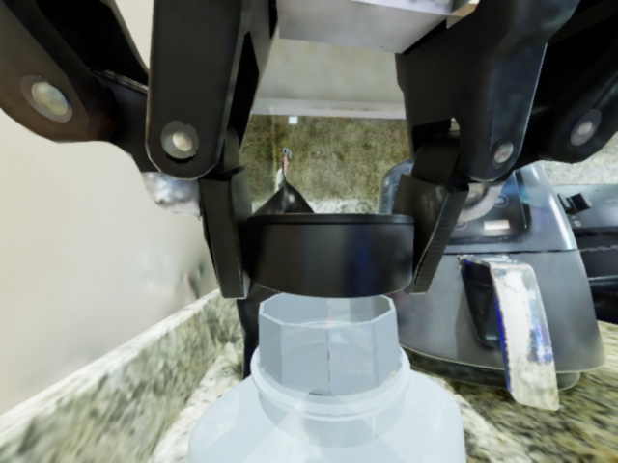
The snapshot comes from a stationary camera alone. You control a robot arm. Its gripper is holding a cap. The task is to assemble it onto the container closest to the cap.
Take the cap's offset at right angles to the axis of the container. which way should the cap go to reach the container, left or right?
left

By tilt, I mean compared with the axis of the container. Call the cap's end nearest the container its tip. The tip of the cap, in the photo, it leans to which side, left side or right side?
left

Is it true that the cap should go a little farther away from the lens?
Yes

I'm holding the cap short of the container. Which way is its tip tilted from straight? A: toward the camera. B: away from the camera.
B

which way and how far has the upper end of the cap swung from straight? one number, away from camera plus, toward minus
-6.5°
